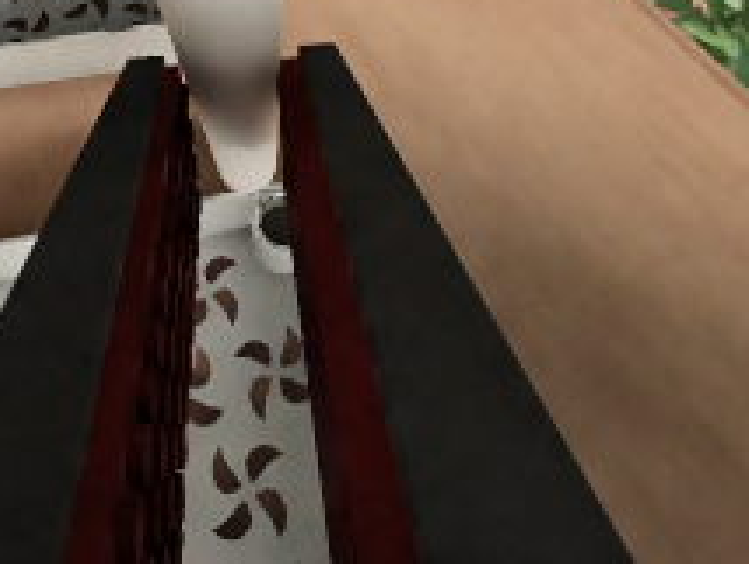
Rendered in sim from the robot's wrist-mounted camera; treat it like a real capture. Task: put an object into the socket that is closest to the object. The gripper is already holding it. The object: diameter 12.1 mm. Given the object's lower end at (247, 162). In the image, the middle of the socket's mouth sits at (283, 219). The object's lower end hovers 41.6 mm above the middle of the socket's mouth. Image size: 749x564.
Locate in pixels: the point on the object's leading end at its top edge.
(246, 133)
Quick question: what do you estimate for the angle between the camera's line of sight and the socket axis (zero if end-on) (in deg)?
15°
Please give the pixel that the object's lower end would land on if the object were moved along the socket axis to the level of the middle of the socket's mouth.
(250, 217)
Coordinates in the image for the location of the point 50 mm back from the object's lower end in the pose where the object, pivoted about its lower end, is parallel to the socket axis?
(240, 46)
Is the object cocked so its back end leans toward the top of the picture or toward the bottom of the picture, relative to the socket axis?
down
